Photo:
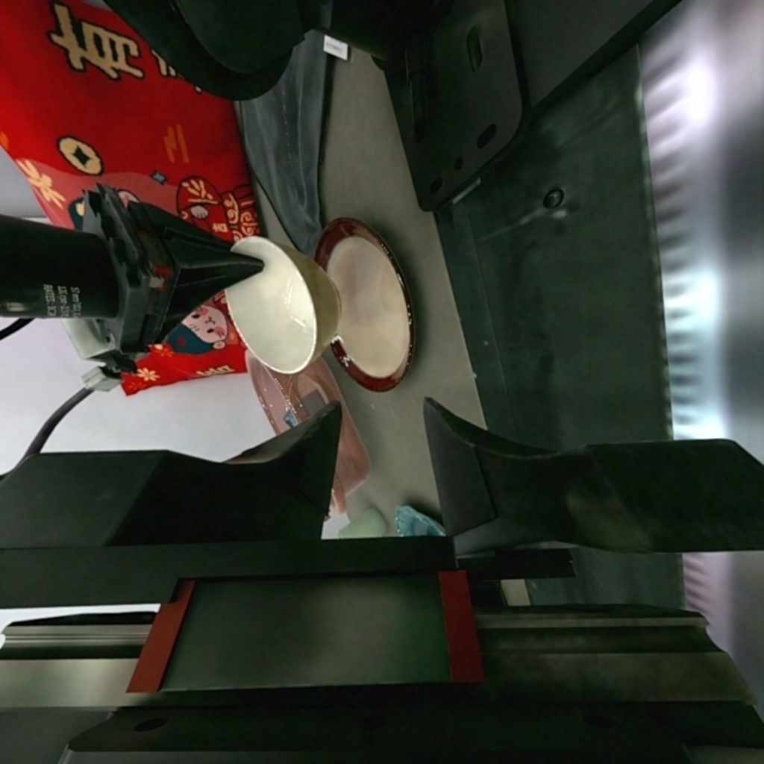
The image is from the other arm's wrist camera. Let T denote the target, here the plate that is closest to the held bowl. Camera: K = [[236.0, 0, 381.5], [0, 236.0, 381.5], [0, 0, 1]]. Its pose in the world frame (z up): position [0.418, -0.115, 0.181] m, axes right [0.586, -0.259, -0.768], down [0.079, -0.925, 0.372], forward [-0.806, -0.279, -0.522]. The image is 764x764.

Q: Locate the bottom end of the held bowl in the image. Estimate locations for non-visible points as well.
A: [316, 303]
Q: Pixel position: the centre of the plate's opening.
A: [352, 317]
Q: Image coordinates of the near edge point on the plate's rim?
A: [406, 308]
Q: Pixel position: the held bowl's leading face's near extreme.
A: [340, 296]
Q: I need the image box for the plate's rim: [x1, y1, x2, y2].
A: [313, 221, 409, 390]
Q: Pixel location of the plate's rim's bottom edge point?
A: [371, 389]
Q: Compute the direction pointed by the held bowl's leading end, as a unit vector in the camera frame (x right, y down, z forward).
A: [0.48, -0.40, 0.78]
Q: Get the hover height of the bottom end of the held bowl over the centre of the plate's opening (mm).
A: 38.7 mm
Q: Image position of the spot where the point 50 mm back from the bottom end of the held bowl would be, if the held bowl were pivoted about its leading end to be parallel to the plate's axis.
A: [272, 312]
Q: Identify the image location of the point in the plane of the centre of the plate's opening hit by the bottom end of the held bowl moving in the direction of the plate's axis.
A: [346, 296]
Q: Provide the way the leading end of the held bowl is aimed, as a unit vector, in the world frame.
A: [-0.38, 0.02, -0.93]
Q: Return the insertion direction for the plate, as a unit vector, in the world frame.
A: [0.00, 0.00, -1.00]
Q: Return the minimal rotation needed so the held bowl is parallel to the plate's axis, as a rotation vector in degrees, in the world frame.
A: [-1, -22, 0]
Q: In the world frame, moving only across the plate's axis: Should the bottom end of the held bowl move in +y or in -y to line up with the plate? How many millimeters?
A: -y, 25.1 mm
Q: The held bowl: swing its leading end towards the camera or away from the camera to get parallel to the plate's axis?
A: Towards
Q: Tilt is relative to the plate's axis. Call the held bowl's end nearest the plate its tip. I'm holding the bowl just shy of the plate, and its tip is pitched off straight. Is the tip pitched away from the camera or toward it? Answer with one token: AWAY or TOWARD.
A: AWAY
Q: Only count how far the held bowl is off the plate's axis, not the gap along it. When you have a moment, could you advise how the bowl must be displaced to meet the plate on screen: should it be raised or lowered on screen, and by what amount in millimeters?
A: Lowered, 25.0 mm
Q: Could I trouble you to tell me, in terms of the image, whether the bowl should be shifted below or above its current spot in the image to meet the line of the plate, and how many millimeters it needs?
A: Below, 25.0 mm
